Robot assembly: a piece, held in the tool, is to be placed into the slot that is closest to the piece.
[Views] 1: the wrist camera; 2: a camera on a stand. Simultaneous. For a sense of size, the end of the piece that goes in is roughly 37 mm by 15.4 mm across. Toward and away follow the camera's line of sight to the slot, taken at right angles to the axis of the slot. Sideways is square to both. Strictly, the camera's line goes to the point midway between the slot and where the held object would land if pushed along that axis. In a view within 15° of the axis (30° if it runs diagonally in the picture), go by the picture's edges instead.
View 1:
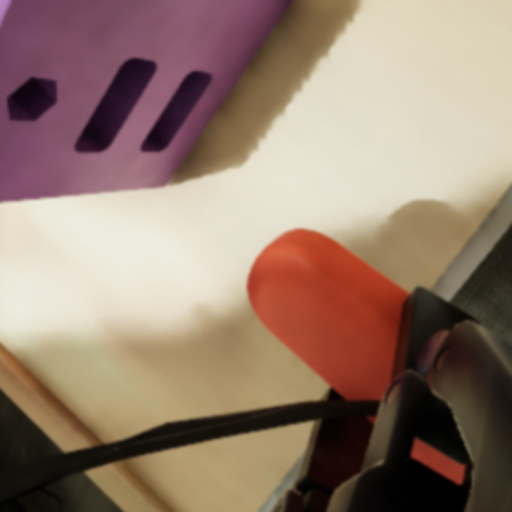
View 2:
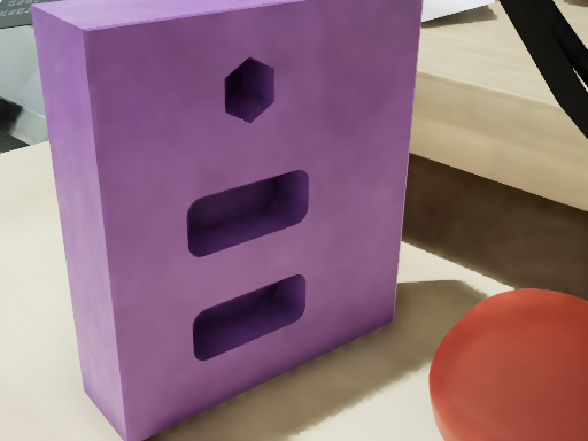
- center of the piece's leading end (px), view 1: (261, 256)
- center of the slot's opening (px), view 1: (115, 107)
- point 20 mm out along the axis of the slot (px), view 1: (155, 149)
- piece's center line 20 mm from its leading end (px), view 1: (312, 297)
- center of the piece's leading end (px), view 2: (455, 340)
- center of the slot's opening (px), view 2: (251, 211)
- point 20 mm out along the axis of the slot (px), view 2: (298, 242)
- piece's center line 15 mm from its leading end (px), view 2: (522, 379)
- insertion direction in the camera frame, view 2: [-0.61, -0.37, 0.70]
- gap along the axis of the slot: 69.5 mm
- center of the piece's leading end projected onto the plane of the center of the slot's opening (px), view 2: (252, 211)
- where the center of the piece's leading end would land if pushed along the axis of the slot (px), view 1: (116, 106)
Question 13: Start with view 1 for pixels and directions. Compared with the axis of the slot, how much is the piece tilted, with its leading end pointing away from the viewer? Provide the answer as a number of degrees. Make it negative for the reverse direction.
0
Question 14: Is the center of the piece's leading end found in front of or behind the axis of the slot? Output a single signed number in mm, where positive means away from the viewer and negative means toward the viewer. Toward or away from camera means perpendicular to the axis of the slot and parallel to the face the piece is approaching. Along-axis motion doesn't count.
-0.1
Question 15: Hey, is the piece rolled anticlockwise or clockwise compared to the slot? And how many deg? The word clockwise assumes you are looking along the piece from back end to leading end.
21° anticlockwise
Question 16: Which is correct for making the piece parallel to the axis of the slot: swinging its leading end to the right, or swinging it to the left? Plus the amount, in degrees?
7° right
